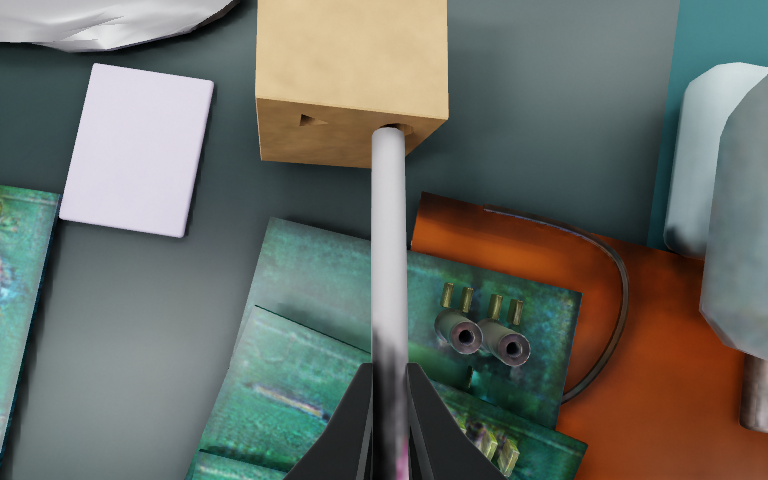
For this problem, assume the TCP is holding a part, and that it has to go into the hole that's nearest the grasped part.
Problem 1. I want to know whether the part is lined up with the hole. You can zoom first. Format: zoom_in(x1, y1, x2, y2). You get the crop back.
zoom_in(280, 90, 440, 250)
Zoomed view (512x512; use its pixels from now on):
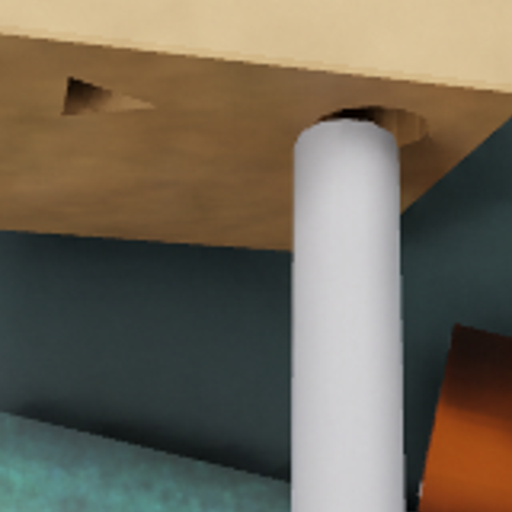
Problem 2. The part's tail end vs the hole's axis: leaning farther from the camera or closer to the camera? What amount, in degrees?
9° closer
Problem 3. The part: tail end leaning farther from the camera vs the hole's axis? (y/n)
no
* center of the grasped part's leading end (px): [345, 141]
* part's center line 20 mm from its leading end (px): [347, 339]
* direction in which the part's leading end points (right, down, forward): [0.00, -0.97, 0.23]
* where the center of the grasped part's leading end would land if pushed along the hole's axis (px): [345, 122]
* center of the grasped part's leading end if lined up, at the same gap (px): [371, 148]
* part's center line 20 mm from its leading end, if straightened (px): [346, 347]
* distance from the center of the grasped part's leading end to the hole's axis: 3.1 mm
